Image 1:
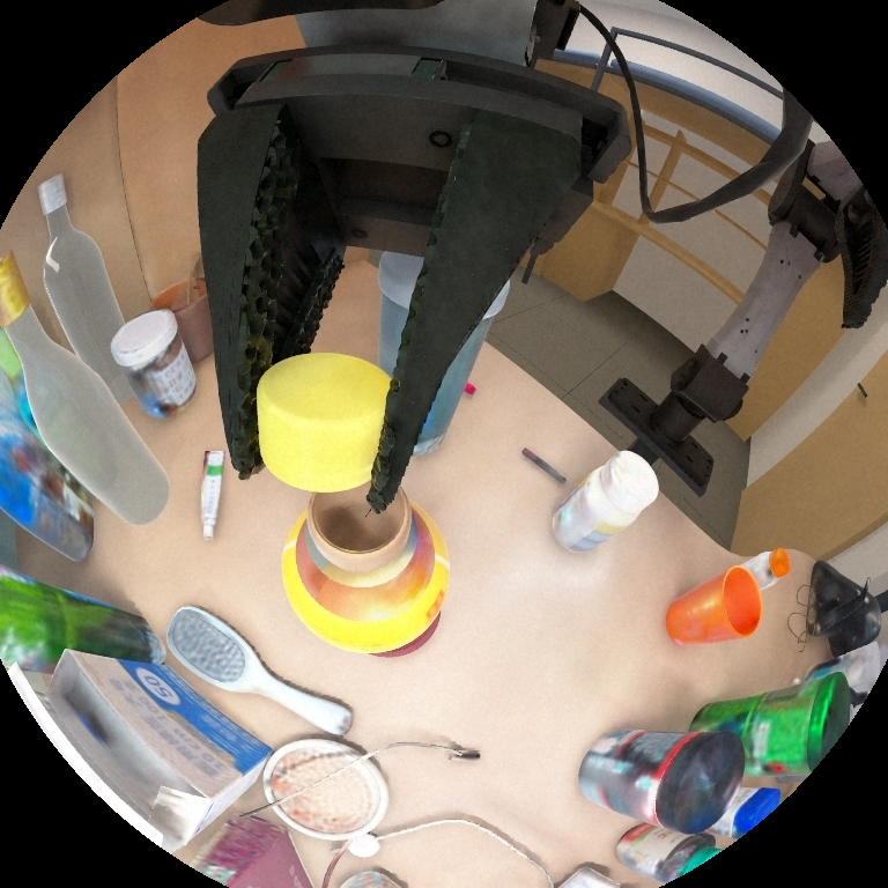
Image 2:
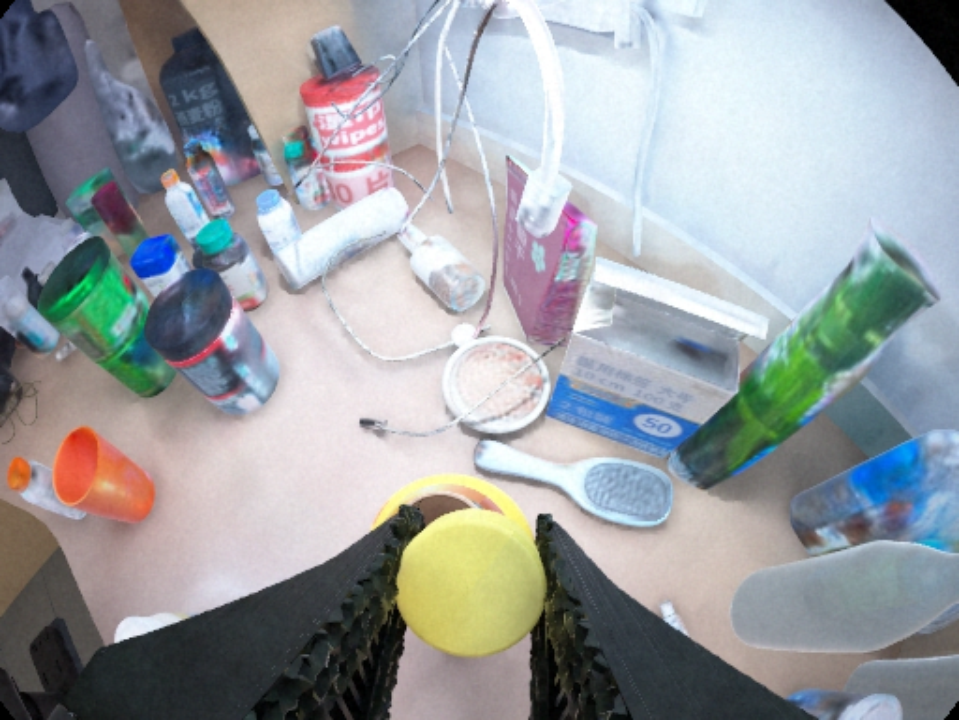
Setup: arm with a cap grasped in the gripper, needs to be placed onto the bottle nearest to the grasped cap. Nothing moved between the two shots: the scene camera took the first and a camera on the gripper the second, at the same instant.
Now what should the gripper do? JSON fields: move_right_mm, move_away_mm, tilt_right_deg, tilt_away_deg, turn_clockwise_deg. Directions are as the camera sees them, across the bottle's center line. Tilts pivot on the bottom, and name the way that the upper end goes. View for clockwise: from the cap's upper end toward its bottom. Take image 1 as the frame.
{"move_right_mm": 5.7, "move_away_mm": -12.2, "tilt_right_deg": -9, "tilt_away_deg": -14, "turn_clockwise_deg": 0}

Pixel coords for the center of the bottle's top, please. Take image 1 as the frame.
[358, 508]

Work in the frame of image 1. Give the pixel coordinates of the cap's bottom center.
[324, 444]

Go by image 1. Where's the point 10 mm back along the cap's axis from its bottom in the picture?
[326, 408]

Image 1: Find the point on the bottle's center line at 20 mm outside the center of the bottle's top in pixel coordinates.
[354, 465]

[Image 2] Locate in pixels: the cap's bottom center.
[474, 572]

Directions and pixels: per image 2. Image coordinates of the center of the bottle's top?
[439, 537]

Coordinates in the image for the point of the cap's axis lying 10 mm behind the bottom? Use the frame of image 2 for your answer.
[471, 583]

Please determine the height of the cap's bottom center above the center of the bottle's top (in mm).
11.5

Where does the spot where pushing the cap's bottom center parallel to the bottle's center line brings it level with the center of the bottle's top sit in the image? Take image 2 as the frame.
[474, 574]

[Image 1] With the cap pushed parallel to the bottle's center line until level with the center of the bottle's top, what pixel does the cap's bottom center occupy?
[329, 469]

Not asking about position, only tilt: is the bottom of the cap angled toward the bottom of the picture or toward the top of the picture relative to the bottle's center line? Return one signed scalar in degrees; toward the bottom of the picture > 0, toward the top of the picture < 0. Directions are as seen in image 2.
-15

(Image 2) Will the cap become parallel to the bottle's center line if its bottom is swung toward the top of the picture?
no
